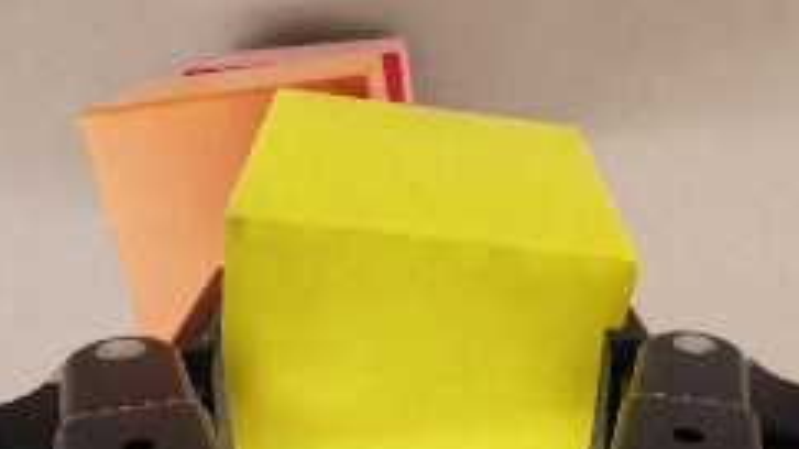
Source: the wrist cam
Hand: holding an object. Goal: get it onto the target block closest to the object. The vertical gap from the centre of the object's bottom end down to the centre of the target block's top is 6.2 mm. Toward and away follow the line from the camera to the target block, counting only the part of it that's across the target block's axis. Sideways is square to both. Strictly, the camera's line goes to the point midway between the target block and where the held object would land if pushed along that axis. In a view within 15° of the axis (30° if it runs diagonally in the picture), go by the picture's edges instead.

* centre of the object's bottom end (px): (413, 242)
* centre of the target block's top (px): (253, 233)
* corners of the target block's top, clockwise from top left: (73, 111), (367, 71), (413, 341), (151, 378)
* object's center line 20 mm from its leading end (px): (414, 298)
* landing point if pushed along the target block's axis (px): (414, 232)
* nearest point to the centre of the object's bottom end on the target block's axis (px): (247, 243)
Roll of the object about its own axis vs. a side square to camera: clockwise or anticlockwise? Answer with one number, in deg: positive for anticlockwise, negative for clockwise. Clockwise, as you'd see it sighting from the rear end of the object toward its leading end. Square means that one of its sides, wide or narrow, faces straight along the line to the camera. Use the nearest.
-7
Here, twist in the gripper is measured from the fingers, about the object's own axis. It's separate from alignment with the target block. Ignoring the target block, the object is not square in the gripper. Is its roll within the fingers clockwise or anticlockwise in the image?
Clockwise
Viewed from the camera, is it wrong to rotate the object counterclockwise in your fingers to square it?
No
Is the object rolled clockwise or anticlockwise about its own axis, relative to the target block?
clockwise
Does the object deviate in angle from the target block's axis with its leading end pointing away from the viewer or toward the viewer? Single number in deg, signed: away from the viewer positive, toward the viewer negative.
-9
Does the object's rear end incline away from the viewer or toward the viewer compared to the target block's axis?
away
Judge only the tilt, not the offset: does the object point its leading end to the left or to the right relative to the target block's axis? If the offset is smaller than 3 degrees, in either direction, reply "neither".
left
